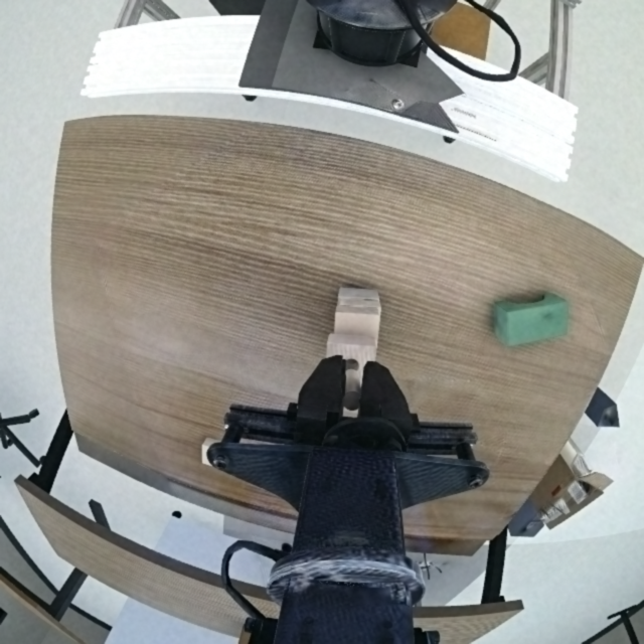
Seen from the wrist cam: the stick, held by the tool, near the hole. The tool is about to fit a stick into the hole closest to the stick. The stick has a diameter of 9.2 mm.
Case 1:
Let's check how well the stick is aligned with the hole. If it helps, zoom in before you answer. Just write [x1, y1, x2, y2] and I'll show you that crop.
[300, 330, 410, 440]
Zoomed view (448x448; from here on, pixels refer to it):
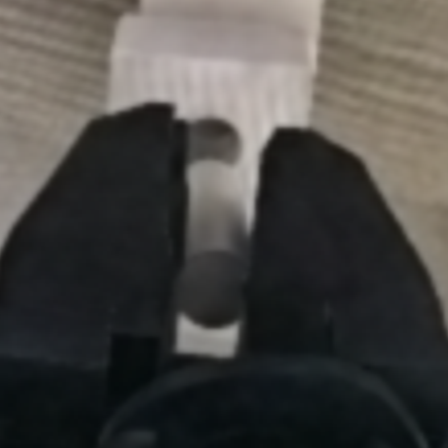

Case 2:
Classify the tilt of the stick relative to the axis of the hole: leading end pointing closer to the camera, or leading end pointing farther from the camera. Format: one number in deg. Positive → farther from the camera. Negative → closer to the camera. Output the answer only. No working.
15

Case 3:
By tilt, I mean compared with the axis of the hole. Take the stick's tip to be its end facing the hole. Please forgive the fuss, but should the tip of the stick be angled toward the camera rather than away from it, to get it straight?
Yes

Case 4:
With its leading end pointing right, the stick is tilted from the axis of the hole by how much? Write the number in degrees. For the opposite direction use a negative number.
-1
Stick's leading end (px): (209, 190)
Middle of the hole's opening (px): (209, 148)
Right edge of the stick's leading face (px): (241, 191)
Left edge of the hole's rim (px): (177, 146)
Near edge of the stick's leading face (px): (210, 158)
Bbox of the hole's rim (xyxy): [178, 119, 241, 176]
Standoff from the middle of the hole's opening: 0.0131 m
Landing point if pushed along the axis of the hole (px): (211, 148)
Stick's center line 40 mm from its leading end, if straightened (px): (201, 351)
